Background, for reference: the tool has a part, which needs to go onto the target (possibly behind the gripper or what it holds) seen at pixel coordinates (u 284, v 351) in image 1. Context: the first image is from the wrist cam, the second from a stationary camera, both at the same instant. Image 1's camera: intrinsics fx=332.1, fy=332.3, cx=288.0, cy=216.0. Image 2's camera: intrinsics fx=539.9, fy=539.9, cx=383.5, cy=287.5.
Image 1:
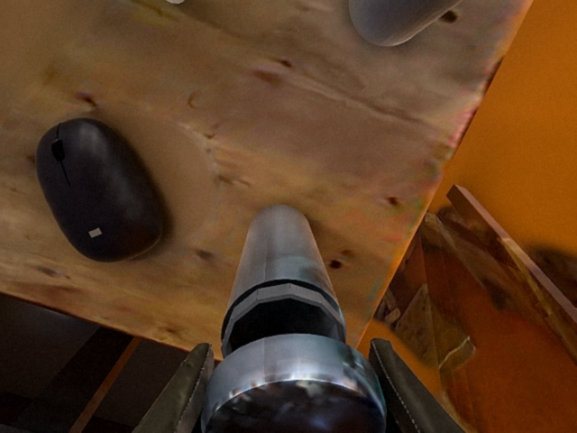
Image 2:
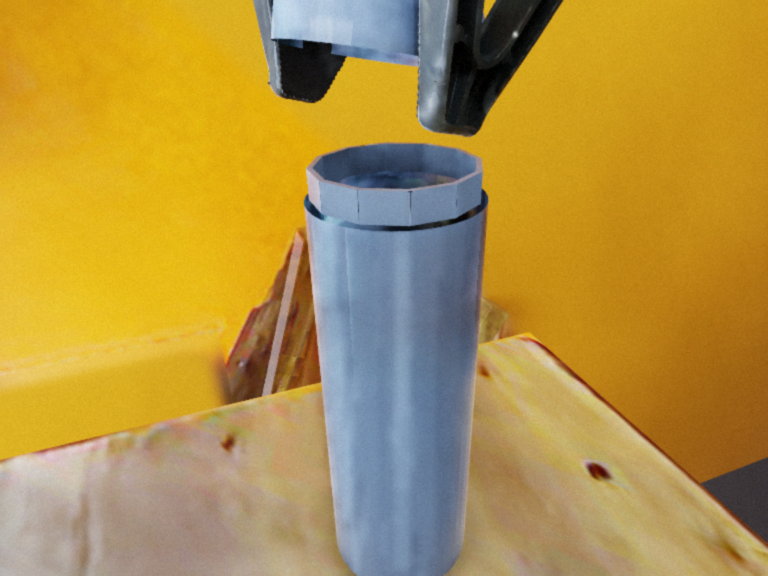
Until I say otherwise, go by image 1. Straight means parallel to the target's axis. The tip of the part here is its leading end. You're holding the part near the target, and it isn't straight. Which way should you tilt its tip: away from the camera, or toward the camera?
away
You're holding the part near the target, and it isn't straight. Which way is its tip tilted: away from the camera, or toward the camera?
toward
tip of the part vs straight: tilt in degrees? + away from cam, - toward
-13°
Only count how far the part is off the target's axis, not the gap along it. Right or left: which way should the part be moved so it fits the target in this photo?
left
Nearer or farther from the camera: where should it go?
farther
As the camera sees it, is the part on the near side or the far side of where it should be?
the near side
